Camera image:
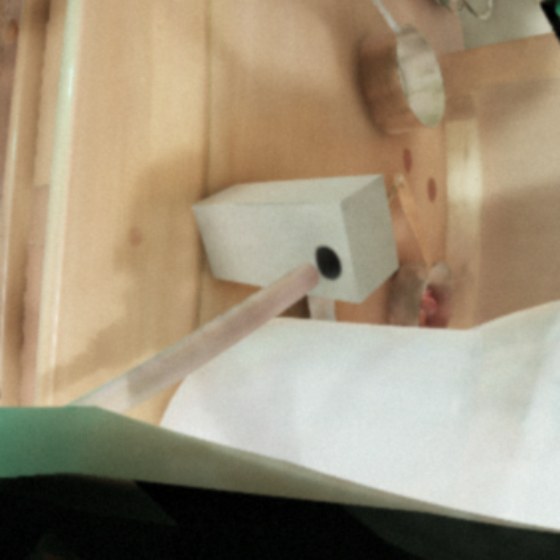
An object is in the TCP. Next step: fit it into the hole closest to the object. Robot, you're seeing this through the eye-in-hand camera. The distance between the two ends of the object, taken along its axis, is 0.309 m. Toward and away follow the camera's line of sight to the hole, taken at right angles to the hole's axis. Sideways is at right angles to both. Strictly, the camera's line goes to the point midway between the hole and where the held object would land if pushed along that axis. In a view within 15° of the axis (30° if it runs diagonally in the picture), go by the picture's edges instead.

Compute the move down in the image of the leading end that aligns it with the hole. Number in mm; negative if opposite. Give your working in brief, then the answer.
Leading end at (312, 271), hole at (327, 263)
Gap along the axis ≈ 9.8 mm
Pushed straight in, it lands at (326, 261)
Its miss has a component of 1.4 px up in the image
Scale that way ≈ 2.35 px/mm
Offset = 1.4 / 2.35 = 0.6 mm
Answer: 0.6
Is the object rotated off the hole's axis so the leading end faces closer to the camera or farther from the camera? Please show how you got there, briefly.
If it were straight, the object would be seen about 48° from end-on
It's seen about 54° from end-on
Its tail end leans 54 - 48 = 6° farther from the camera, so its leading end points closer to the camera
Answer: Closer
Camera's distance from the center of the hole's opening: 20.8 cm
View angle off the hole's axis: 46°
